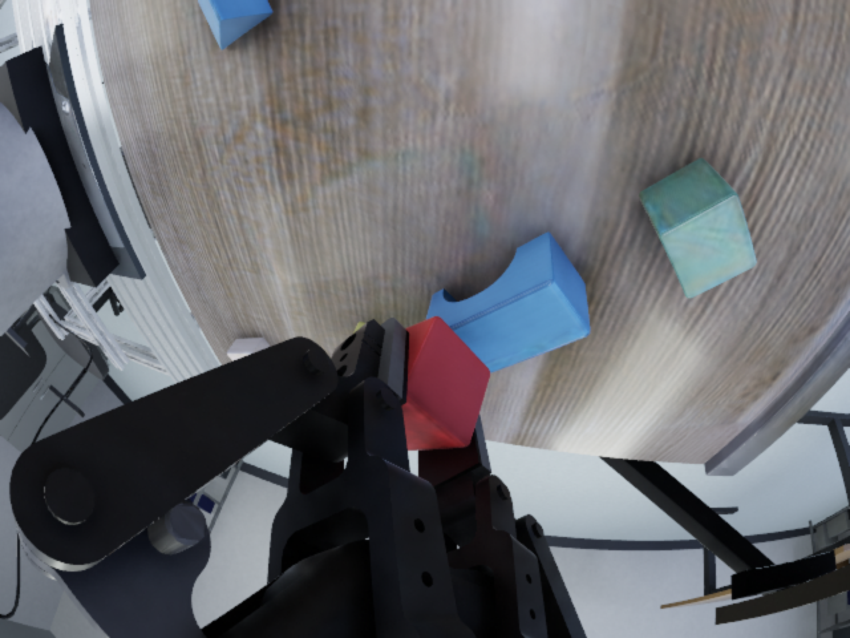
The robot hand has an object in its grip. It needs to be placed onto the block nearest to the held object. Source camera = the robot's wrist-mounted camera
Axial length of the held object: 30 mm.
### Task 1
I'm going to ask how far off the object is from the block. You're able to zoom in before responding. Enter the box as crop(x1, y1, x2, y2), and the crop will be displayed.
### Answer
crop(200, 140, 670, 610)
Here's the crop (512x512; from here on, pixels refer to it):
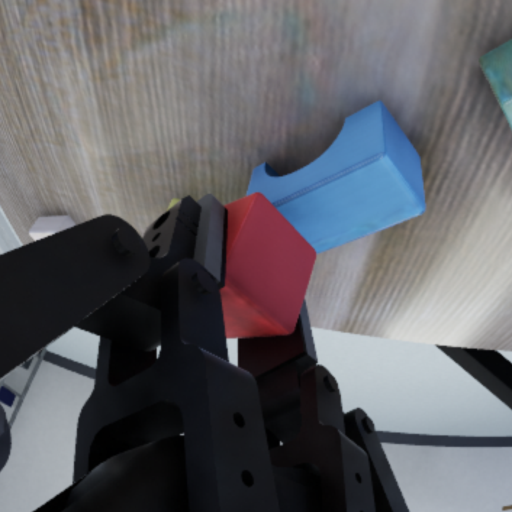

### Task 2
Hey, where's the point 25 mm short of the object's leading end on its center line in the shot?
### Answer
(226, 298)

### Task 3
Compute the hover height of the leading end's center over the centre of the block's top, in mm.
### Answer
14.2 mm

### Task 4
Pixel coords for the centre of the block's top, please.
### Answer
(328, 219)

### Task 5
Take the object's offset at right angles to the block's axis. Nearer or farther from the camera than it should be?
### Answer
nearer

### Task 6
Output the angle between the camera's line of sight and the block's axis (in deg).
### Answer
47.4°

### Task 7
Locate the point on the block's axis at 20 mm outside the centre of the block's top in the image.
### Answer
(322, 266)

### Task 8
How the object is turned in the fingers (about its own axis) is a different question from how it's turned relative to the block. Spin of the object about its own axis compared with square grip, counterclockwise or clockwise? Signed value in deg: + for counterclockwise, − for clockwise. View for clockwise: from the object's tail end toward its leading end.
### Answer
0.4

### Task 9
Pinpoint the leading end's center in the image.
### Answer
(255, 232)

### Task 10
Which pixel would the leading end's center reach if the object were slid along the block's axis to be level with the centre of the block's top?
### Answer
(264, 201)

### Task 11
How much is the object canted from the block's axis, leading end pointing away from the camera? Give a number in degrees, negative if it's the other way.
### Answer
-1.4

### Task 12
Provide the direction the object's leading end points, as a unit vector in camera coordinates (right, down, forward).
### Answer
[0.34, -0.68, 0.65]

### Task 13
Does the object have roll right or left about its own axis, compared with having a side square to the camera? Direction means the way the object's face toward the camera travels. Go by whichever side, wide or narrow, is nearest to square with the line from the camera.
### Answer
right
